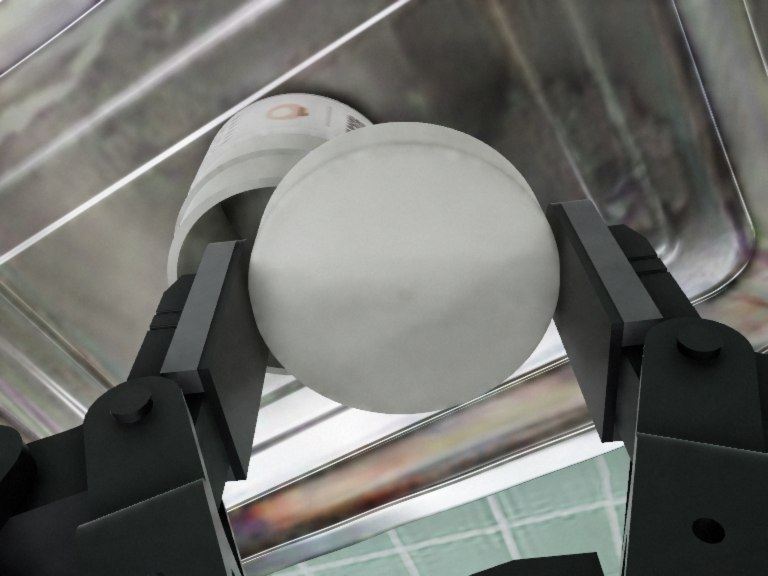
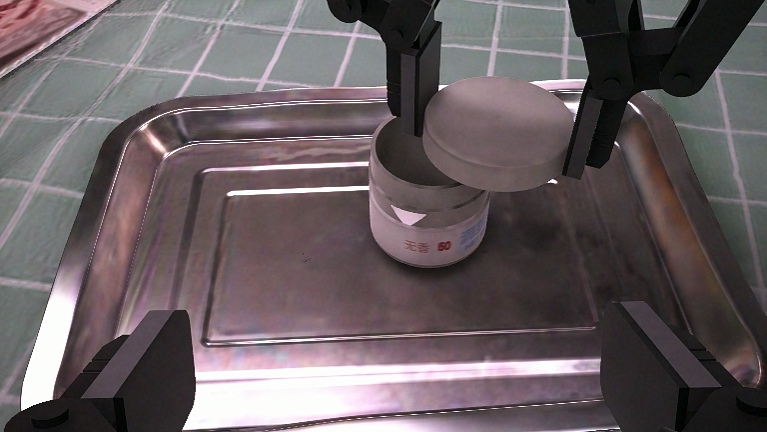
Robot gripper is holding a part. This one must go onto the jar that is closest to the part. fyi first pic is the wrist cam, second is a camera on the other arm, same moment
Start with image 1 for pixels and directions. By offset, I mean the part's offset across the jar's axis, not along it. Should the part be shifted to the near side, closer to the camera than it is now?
No

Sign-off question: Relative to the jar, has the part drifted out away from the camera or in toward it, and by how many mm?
In toward the camera, 9.1 mm

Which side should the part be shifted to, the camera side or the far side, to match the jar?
The far side, 9.1 mm.

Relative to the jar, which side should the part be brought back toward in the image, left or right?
Left

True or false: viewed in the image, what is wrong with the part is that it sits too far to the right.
True

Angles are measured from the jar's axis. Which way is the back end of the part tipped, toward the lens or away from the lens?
Toward the lens

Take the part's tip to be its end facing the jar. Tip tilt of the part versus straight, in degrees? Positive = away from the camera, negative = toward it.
+3°

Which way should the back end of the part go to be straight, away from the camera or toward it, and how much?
Away from the camera, 3 degrees.
